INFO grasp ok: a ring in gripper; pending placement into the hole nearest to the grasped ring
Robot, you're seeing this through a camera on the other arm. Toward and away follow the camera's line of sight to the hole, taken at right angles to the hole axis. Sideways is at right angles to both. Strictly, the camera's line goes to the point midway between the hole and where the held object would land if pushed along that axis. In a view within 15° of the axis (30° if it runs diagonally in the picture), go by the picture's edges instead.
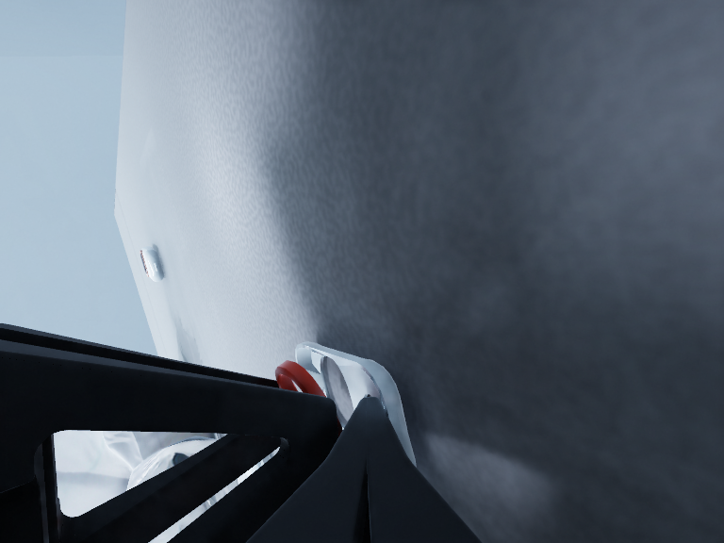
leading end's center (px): [314, 402]
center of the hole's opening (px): [342, 411]
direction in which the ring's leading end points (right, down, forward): [0.72, -0.46, 0.52]
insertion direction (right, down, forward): [0.83, -0.26, 0.50]
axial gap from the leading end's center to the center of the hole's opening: 6.4 mm
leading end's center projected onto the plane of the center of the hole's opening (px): [334, 392]
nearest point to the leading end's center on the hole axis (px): [322, 421]

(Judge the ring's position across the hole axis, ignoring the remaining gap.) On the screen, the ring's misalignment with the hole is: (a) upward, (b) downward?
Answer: (a) upward

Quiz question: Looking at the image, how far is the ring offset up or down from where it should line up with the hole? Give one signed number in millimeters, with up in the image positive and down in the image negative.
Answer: +5.5 mm

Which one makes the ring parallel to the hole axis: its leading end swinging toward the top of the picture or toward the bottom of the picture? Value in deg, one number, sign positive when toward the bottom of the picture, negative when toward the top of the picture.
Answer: +13

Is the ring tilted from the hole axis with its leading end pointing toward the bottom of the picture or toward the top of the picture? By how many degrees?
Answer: up, 13°
